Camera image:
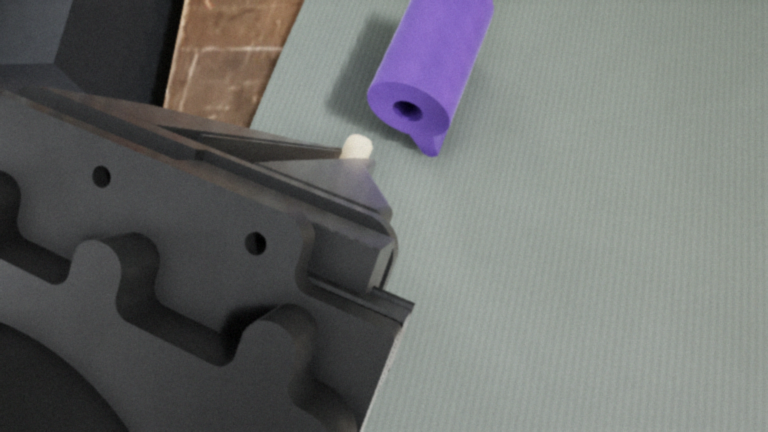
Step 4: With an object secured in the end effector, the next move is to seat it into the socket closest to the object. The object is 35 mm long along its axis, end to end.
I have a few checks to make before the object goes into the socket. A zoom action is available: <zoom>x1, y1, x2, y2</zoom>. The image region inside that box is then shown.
<zoom>320, 50, 460, 190</zoom>
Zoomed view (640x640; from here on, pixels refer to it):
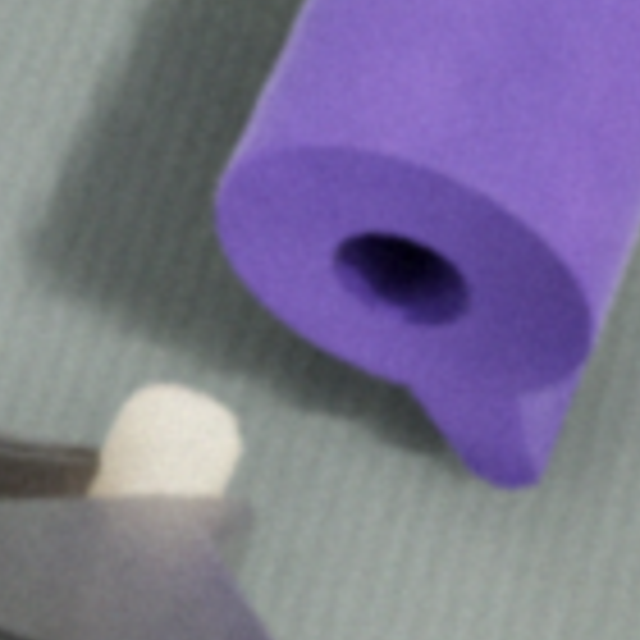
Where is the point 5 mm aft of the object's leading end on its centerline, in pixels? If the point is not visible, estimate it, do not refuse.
[163, 471]
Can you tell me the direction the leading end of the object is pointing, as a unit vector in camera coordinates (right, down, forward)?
[0.36, -0.88, 0.30]
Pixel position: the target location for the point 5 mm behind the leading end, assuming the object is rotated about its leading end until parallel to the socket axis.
[163, 470]
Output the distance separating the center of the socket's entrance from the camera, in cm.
14.7 cm
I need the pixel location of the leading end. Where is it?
[192, 406]
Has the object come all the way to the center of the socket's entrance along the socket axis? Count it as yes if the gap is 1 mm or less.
No
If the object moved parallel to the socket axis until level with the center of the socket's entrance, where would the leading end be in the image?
[265, 247]
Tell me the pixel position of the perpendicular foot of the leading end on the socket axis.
[330, 444]
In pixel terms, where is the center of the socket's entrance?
[401, 280]
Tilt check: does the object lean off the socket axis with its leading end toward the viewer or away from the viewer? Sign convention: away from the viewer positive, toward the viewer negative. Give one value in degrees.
-1
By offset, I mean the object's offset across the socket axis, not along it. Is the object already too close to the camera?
No
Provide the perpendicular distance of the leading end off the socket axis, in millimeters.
9.7 mm
